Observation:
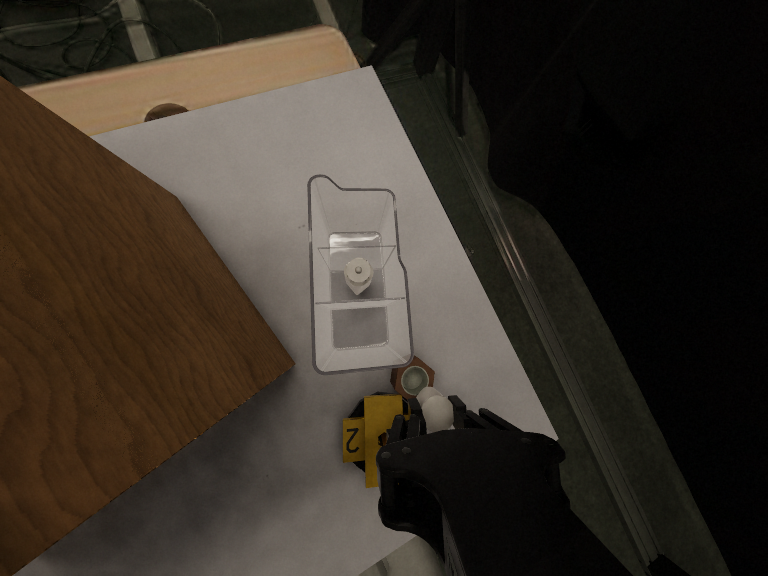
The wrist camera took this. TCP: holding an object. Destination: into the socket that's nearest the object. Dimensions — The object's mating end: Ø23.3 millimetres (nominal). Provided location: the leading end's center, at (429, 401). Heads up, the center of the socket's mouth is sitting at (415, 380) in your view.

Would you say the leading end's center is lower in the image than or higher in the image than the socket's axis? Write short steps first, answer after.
Leading end at (429, 401), socket at (415, 380)
Gap along the axis ≈ 17.3 mm
Pushed straight in, it lands at (423, 394)
Its miss has a component of 14.3 px down in the image
Scale that way ≈ 1.14 px/mm
Offset = 14.3 / 1.14 = 12.5 mm
Answer: Lower
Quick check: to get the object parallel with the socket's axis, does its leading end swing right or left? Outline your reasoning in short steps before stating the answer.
Leading end at (429, 401)
20 mm back along its center line: (435, 410)
If it were straight, that would be at (437, 410)
The difference has a component of 2.2 px left
At about 1.27 px/mm, that's 2.2 / 1.27 = 1.7 mm
Its rear end leans asin(1.7 / 20) = 5° that way, so its leading end points right
Answer: Left
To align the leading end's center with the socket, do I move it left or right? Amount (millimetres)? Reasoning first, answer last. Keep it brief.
Leading end at (429, 401), socket at (415, 380)
Gap along the axis ≈ 17.3 mm
Pushed straight in, it lands at (423, 394)
Its miss has a component of 7.9 px right
Scale that way ≈ 1.05 px/mm
Offset = 7.9 / 1.05 = 7.5 mm
Answer: Left, 7.5 mm
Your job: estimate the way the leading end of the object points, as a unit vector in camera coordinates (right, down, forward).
[-0.04, 0.14, 0.99]
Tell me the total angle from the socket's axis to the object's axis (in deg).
5°
